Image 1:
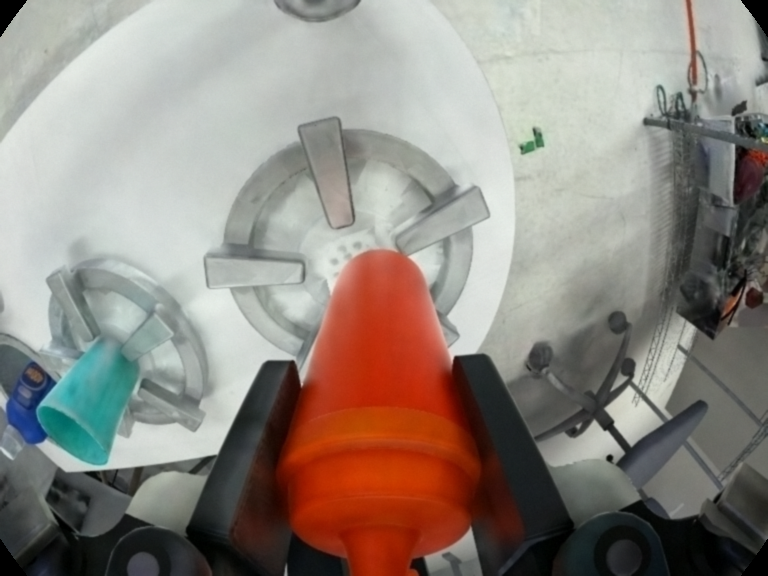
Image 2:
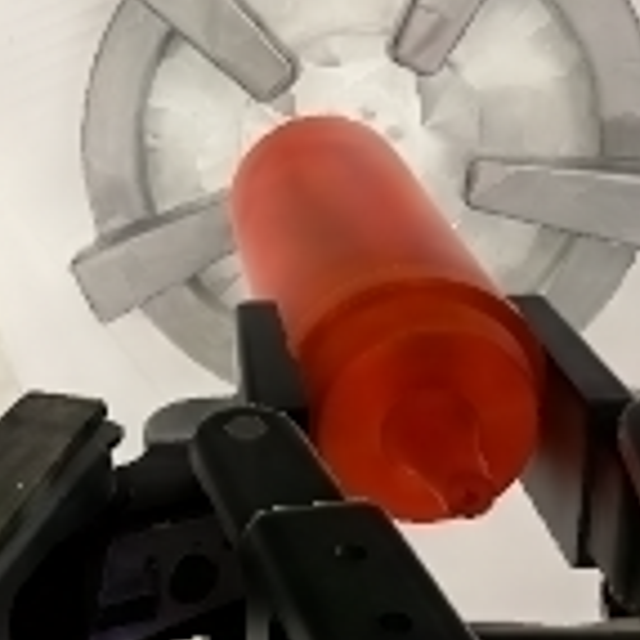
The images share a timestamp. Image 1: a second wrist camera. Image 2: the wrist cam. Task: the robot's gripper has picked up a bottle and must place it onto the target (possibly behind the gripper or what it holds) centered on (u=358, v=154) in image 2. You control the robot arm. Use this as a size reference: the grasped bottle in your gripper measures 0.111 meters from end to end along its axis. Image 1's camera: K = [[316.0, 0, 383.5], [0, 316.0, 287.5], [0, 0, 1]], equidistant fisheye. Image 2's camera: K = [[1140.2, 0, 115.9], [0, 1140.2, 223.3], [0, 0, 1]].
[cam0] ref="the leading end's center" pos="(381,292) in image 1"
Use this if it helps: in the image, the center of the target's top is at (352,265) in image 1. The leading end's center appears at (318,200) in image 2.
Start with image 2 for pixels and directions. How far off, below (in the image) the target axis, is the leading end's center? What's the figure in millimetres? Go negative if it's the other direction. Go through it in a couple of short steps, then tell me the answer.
Leading end at (318,200), target at (358,154)
Gap along the axis ≈ 36.7 mm
Pushed straight on, it lands at (323,166)
Its miss has a component of 14.0 px down in the image
Scale that way ≈ 4.28 px/mm
Offset = 14.0 / 4.28 = 3.3 mm
Answer: 3.3
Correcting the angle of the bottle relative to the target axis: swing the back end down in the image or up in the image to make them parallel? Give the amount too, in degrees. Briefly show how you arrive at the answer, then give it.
Leading end at (318,200)
50 mm back along its center line: (363,288)
If it were straight, that would be at (307,266)
The difference has a component of 20.8 px down in the image
At about 6.04 px/mm, that's 20.8 / 6.04 = 3.4 mm
Its back end leans asin(3.4 / 50) = 4° that way, so its leading end points up in the image
Answer: Up, 4 degrees
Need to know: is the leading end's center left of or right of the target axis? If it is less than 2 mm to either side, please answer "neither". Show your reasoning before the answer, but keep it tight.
Leading end at (318,200), target at (358,154)
Gap along the axis ≈ 36.7 mm
Pushed straight on, it lands at (323,166)
Its miss has a component of 34.0 px left
Scale that way ≈ 4.42 px/mm
Offset = 34.0 / 4.42 = 7.7 mm
Answer: Left
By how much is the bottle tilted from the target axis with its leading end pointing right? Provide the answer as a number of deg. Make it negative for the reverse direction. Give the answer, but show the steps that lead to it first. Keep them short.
Leading end at (318,200)
50 mm back along its center line: (363,288)
If it were straight, that would be at (307,266)
The difference has a component of 57.1 px right
At about 6.4 px/mm, that's 57.1 / 6.4 = 8.9 mm
Its back end leans asin(8.9 / 50) = 10° that way, so its leading end points left
Answer: -10
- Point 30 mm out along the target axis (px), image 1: (359,293)
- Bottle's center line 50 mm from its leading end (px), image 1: (381,372)
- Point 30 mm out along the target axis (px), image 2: (358,179)
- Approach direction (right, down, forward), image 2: [0.20, -0.23, 0.95]
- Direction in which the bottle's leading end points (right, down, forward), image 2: [0.02, -0.30, 0.95]
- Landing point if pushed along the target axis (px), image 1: (367,257)
